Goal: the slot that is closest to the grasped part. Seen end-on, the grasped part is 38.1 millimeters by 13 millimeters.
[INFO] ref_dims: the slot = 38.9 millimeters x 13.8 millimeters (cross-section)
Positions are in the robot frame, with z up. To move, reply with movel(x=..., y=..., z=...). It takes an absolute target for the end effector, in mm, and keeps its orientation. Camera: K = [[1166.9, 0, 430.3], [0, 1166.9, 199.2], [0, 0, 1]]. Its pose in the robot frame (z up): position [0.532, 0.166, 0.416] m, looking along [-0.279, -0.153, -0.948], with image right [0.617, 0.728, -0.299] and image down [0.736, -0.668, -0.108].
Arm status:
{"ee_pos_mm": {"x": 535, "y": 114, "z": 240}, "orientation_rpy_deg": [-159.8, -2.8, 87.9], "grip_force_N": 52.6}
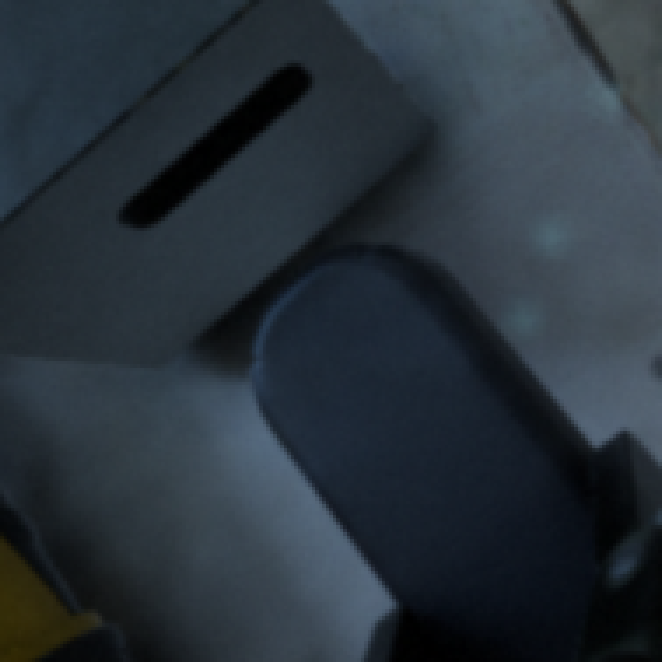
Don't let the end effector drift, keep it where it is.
movel(x=535, y=114, z=240)
